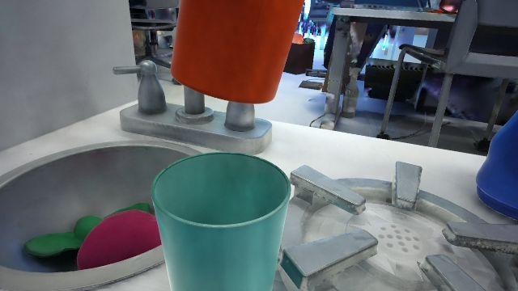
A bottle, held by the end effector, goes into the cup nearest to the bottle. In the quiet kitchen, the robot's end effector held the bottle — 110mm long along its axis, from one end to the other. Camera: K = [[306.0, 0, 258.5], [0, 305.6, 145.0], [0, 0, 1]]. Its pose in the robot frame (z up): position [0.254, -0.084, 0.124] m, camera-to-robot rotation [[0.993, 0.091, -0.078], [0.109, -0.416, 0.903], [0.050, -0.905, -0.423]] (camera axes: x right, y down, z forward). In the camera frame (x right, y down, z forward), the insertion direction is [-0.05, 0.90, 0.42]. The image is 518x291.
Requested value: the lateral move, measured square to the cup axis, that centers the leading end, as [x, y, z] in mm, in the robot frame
[1.1, -6.3, 0.0]

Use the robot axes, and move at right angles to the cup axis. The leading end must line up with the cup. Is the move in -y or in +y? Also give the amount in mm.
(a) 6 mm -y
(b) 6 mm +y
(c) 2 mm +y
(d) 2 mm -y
a

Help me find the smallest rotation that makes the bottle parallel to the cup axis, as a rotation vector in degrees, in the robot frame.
[2, -12, 0]

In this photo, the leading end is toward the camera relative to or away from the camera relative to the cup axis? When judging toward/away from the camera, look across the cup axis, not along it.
away
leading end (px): (223, 85)
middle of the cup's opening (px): (222, 181)
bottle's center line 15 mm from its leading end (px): (234, 37)
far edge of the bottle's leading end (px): (223, 73)
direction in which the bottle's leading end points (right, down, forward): [-0.26, 0.88, 0.40]
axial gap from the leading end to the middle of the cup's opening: 32 mm
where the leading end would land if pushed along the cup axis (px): (223, 172)
